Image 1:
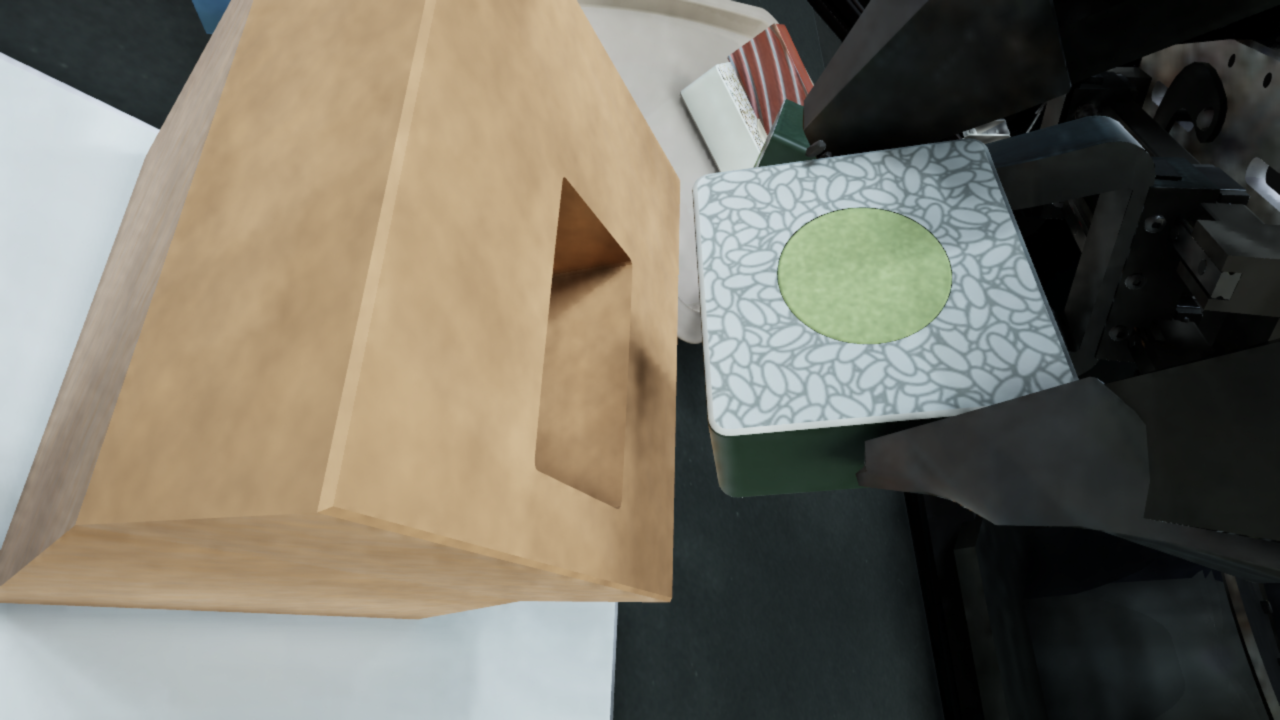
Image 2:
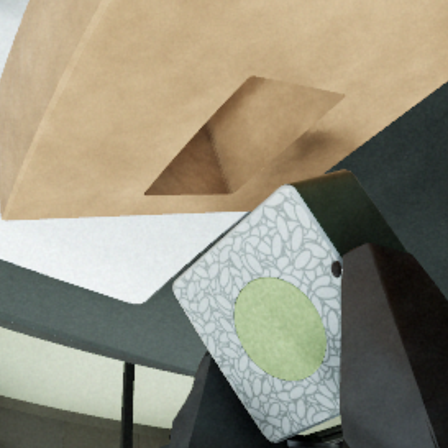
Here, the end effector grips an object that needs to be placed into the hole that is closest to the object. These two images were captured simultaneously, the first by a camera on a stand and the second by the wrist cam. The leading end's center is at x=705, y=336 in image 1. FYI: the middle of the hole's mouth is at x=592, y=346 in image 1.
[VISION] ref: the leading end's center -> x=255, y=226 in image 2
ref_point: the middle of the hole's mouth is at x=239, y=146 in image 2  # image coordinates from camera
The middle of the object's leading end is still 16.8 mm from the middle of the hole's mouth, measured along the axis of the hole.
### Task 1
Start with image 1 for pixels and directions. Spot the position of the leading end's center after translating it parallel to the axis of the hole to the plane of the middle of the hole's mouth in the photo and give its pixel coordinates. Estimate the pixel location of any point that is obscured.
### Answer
x=587, y=352

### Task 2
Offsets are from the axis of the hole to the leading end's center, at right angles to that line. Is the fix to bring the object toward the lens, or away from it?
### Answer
Away from the lens, 1.9 mm.

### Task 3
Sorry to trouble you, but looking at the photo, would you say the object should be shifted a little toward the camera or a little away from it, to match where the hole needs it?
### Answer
away

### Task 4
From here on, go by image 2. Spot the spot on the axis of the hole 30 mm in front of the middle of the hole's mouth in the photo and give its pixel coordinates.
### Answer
x=288, y=288

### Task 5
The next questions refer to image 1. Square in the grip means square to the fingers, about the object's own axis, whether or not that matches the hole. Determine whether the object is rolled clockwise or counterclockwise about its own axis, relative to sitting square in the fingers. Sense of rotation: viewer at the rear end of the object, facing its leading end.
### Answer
Clockwise

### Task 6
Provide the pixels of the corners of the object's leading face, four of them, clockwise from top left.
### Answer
x=690, y=173, x=703, y=269, x=719, y=499, x=708, y=435

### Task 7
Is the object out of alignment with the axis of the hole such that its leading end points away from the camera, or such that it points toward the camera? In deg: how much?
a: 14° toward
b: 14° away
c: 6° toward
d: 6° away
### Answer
a

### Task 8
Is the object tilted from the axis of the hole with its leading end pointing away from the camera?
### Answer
No

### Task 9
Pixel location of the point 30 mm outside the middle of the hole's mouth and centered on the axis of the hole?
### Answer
x=810, y=316

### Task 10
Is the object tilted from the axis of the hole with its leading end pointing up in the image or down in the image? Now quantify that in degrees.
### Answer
Up, 2°

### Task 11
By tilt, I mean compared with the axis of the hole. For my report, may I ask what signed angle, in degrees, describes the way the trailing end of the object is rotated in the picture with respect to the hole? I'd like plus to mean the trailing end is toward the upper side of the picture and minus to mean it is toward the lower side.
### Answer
-2°

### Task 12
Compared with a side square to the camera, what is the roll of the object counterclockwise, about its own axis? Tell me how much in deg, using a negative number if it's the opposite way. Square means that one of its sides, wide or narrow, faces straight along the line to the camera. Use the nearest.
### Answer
-31

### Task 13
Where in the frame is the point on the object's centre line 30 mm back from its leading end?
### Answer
x=949, y=313

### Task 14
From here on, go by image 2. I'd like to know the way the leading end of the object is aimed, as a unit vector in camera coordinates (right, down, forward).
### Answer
[-0.54, -0.83, 0.15]

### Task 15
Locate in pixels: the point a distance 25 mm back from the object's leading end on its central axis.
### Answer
x=327, y=340

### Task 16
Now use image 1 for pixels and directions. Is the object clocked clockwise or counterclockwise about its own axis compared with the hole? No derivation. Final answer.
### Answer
Clockwise

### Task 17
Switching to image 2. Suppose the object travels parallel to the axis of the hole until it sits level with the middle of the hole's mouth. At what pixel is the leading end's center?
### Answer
x=229, y=150

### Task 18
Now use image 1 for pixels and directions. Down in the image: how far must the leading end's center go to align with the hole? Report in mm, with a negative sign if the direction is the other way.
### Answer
-0.7

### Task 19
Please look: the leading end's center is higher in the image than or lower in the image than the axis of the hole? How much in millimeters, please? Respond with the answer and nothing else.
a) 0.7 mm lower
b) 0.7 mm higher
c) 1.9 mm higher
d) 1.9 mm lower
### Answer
a

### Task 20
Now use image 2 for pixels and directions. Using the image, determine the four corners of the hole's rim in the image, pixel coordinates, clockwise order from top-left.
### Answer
x=249, y=75, x=348, y=95, x=233, y=194, x=141, y=195

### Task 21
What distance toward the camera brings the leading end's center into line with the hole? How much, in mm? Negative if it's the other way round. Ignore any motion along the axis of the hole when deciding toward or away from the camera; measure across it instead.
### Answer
+0.1
